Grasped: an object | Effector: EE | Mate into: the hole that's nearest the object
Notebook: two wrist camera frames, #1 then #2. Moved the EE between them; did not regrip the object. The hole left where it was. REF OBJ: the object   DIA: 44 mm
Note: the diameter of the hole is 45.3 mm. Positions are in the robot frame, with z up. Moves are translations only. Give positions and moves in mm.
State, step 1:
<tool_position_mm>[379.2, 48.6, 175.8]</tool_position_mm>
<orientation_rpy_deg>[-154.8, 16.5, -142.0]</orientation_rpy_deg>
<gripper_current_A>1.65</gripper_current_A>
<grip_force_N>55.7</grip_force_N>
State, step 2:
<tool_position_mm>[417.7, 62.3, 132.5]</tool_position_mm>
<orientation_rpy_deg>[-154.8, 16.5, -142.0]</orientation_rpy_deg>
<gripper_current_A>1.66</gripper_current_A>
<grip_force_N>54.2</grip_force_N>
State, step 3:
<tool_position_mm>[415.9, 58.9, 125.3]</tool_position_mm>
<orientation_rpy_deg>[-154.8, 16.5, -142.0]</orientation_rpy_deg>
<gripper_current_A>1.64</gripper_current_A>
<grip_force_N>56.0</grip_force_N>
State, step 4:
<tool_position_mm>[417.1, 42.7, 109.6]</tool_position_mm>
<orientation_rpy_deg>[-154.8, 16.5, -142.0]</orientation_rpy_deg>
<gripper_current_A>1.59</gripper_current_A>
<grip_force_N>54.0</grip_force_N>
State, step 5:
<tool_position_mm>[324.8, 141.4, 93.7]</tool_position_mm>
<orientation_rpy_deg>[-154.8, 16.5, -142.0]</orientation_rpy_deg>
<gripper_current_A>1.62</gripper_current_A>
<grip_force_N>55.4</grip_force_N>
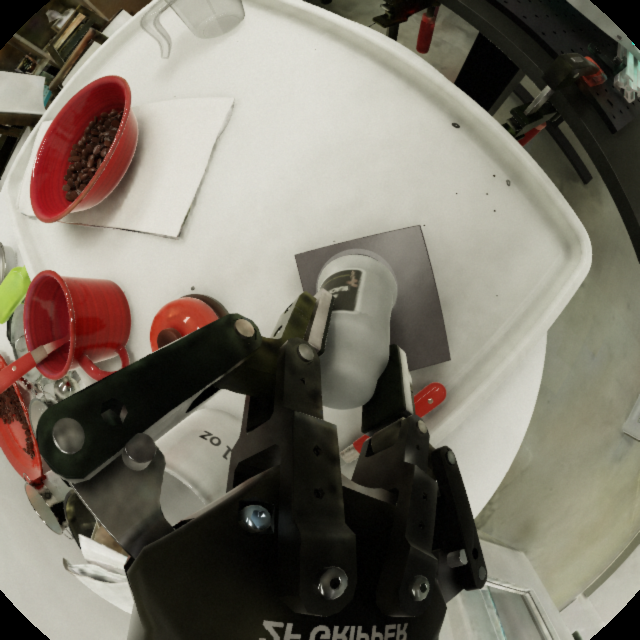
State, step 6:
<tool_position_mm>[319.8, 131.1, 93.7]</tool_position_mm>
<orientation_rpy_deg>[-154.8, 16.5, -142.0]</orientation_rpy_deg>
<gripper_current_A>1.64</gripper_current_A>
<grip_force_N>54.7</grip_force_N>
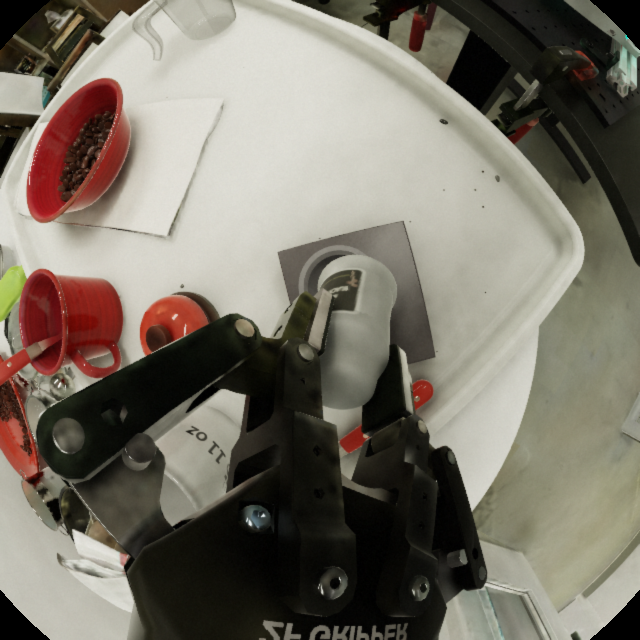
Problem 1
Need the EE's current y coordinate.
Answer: 131.1 mm

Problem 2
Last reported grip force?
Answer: 54.7 N
